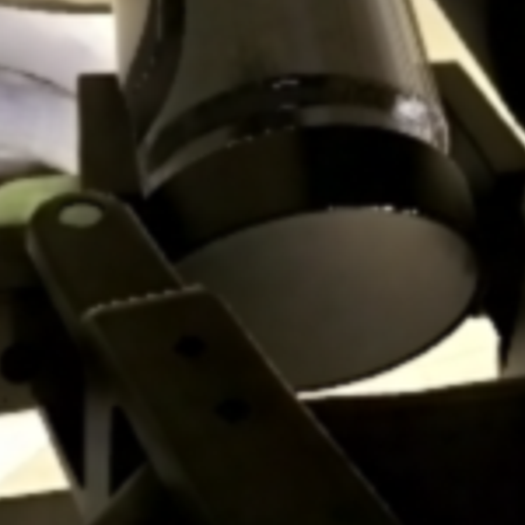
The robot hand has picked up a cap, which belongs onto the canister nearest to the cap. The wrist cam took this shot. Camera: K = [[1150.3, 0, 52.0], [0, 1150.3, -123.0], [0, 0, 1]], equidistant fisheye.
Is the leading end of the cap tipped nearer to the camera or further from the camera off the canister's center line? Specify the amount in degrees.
further, 7°
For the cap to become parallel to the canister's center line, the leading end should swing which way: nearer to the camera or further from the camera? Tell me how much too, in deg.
nearer, 7°
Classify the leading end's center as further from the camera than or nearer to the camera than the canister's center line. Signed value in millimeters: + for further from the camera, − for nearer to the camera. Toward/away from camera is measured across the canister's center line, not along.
0.0
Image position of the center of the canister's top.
[292, 190]
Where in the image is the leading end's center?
[298, 236]
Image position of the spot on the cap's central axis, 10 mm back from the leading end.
[309, 301]
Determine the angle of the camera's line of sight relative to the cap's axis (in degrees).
56°
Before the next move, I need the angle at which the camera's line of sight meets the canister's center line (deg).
60°
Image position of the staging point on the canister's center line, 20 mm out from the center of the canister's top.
[314, 328]
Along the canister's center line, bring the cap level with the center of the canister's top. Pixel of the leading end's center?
[291, 190]
